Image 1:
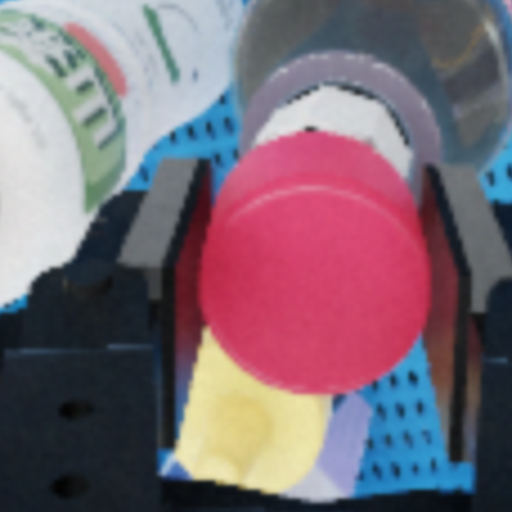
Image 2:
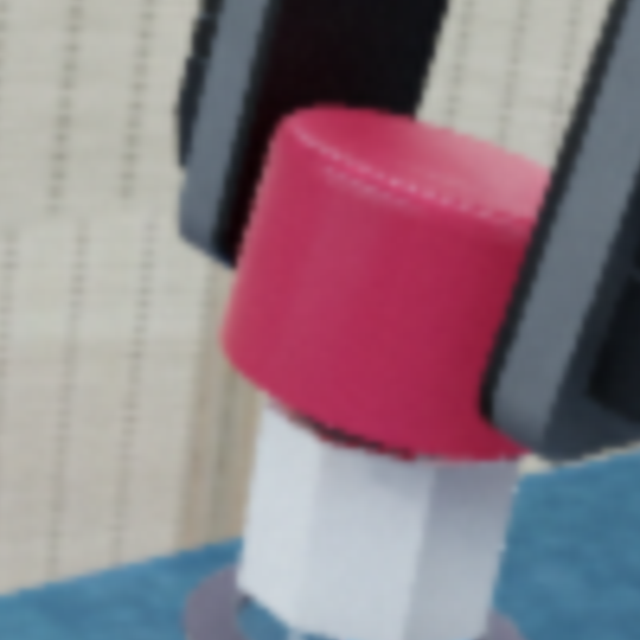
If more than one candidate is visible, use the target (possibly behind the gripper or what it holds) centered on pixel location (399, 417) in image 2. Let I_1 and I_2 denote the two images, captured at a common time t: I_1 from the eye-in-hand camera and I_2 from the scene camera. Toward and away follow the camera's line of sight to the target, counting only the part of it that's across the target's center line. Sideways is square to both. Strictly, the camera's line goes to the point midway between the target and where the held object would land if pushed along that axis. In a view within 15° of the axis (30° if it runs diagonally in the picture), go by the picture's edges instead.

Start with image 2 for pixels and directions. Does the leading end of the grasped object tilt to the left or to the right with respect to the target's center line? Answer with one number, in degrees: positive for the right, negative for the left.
-8
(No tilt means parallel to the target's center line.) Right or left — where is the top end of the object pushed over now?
It is pushed over to the right.
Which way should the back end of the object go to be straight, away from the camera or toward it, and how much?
Away from the camera, 5 degrees.
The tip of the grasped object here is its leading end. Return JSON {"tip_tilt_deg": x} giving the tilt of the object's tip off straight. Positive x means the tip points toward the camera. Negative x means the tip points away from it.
{"tip_tilt_deg": -5}
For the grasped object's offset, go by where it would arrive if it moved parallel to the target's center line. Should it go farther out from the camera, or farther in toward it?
Farther out from the camera, 3.0 mm.
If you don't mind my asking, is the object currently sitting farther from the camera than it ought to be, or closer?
closer
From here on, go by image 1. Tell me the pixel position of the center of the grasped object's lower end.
(314, 231)
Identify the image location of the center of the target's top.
(318, 197)
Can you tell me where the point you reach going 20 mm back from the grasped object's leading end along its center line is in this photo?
(314, 291)
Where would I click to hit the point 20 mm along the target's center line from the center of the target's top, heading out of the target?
(294, 250)
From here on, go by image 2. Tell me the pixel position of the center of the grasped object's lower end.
(385, 375)
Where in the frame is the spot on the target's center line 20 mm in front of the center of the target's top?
(438, 203)
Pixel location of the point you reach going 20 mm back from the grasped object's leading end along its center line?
(455, 164)
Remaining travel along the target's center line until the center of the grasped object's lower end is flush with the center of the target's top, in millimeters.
4.5 mm
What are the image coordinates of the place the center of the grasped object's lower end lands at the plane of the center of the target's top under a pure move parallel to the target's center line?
(376, 423)
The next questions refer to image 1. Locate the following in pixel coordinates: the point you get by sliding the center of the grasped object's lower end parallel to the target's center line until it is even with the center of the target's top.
(319, 220)
